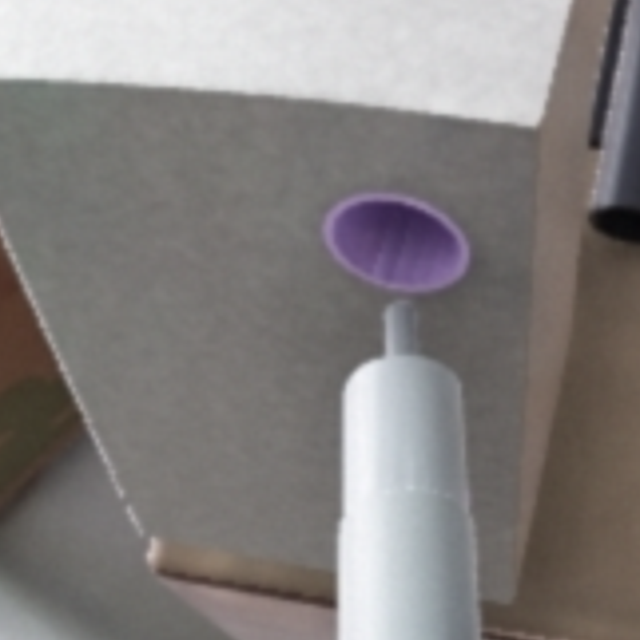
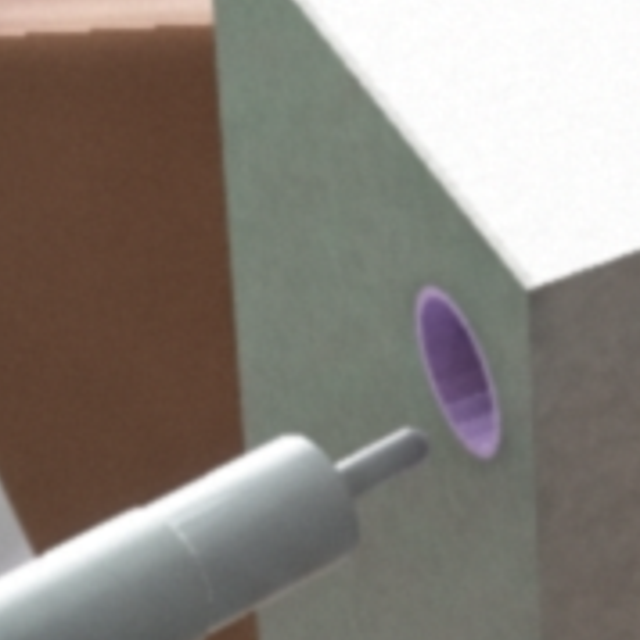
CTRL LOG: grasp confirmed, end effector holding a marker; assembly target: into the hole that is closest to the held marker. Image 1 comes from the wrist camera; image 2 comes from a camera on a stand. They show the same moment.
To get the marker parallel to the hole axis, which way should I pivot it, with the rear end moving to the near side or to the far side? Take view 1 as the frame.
far side

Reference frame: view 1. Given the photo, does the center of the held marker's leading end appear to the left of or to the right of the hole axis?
right

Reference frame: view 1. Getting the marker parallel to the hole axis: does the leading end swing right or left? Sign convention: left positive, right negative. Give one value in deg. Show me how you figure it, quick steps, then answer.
Leading end at [400, 304]
30 mm back along its center line: [410, 622]
If it were straight, that would be at [304, 631]
The difference has a component of 96.3 px right
At about 14.24 px/mm, that's 96.3 / 14.24 = 6.8 mm
Its rear end leans asin(6.8 / 30) = 13° that way, so its leading end points left
=> -13

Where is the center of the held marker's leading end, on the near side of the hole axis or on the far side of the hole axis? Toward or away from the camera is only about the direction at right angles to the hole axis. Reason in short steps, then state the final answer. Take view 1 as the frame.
View 1: leading end at [400, 304], hole at [396, 244]
View 2: leading end at [424, 440], hole at [457, 372]
Let g be the gap along the axis, d the offset away from view 1's camera, and s the offset to the right in view 1
s ≈ 1.8 mm
In view 1 it looks 4.6 mm out along the axis: 0.78 g + 0.63 d - 0.01 s = 4.6
In view 2 it looks 3.5 mm across the axis (down is positive): 0.53 d + 0.85 s = 3.5
Solving: g = 2.9 mm, d = 3.7 mm
=> far side
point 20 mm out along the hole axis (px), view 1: [333, 448]
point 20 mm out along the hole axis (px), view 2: [179, 472]
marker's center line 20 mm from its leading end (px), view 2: [189, 564]
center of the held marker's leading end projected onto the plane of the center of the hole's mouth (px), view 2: [465, 425]
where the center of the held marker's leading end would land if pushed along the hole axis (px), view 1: [409, 276]

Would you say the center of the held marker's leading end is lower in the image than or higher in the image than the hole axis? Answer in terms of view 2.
lower
